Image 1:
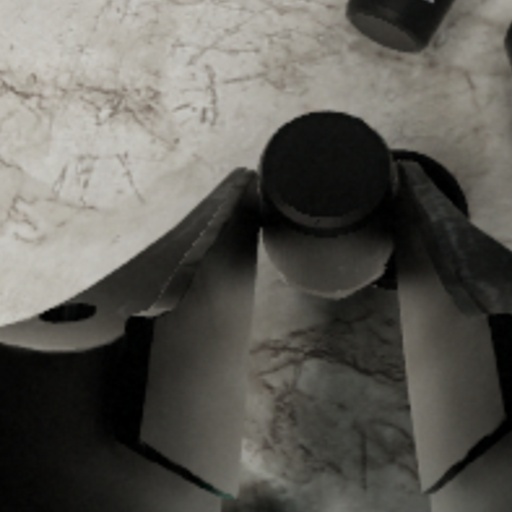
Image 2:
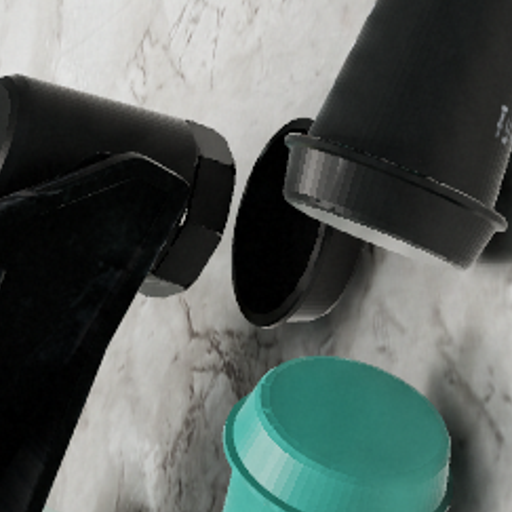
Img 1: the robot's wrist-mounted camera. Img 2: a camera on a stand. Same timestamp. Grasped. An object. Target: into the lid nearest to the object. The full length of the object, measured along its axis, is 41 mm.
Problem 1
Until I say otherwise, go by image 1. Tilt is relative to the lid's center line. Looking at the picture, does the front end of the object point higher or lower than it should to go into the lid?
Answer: lower
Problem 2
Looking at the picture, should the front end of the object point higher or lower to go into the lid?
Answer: higher
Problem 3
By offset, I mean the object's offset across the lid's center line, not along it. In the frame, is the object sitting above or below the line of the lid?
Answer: Below
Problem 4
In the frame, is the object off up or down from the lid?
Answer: down
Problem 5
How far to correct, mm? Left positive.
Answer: -17 mm
